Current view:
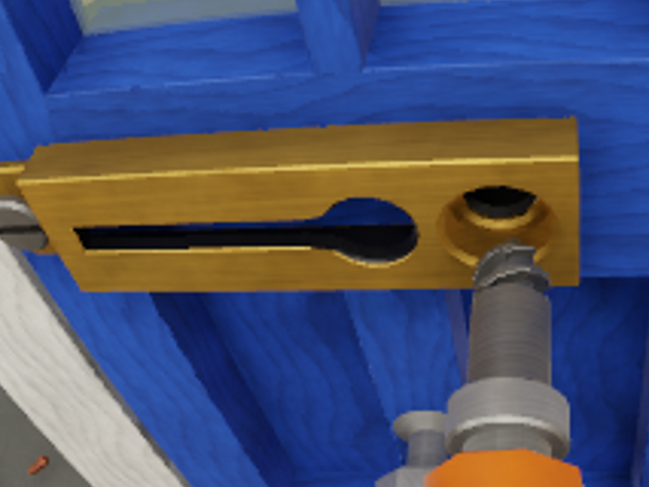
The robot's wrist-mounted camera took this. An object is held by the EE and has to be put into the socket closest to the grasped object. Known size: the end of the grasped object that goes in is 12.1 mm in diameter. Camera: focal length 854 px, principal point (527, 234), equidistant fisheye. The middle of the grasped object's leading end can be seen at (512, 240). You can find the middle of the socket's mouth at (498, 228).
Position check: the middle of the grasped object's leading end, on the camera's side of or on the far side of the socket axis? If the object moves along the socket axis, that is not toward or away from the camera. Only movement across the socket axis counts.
far side

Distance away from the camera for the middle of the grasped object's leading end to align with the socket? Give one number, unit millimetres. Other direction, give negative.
-2.4
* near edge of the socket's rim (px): (499, 188)
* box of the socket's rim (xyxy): [442, 189, 553, 263]
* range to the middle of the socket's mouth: 13.7 cm
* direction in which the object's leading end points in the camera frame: [0.01, -0.74, 0.68]
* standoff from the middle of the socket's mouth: 0.4 mm
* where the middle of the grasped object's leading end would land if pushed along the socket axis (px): (513, 238)
